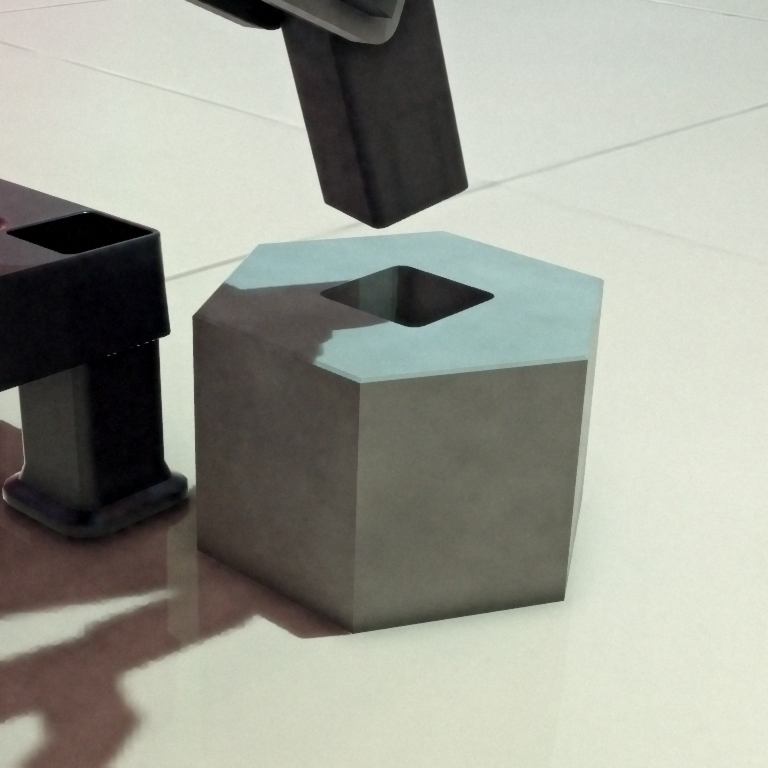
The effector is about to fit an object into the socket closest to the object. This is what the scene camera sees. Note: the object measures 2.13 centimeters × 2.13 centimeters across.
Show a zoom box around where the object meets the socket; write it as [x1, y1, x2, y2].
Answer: [100, 0, 570, 470]
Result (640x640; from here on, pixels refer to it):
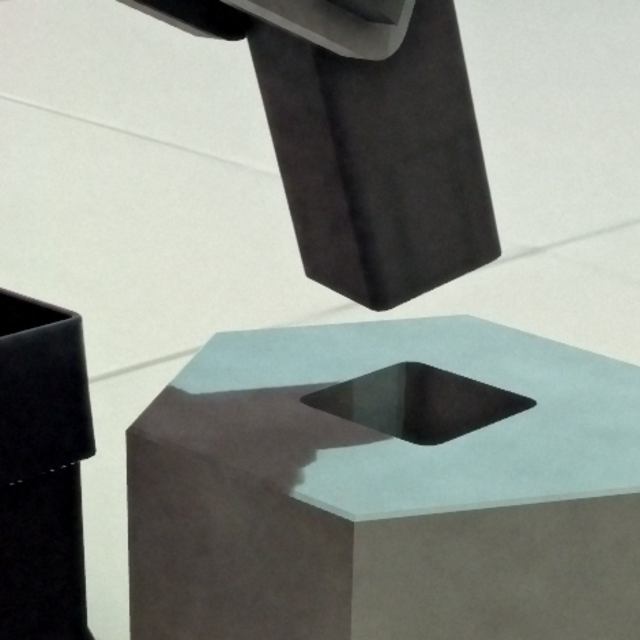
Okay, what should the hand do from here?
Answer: Swing the object's upper end 13° right and 8° farther from the camera, pivoting on its bottom. Twist it 16° counterclockwise, as seen from its upper end. Move the object 3.0 mm right and 3.5 mm farther from the camera. Then guide it straight in.
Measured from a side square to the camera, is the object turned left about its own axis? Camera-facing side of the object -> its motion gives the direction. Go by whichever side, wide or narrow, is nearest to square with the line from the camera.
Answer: no
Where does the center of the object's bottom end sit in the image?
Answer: [402, 265]
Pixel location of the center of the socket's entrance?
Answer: [418, 401]
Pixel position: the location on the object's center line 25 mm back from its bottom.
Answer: [365, 94]
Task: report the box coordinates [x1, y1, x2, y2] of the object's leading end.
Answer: [299, 219, 509, 315]
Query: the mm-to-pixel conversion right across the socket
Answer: 6.9
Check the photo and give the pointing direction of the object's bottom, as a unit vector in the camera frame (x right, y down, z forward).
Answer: [0.20, 0.84, 0.51]
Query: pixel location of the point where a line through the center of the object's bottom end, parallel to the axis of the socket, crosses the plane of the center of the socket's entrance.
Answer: [397, 409]
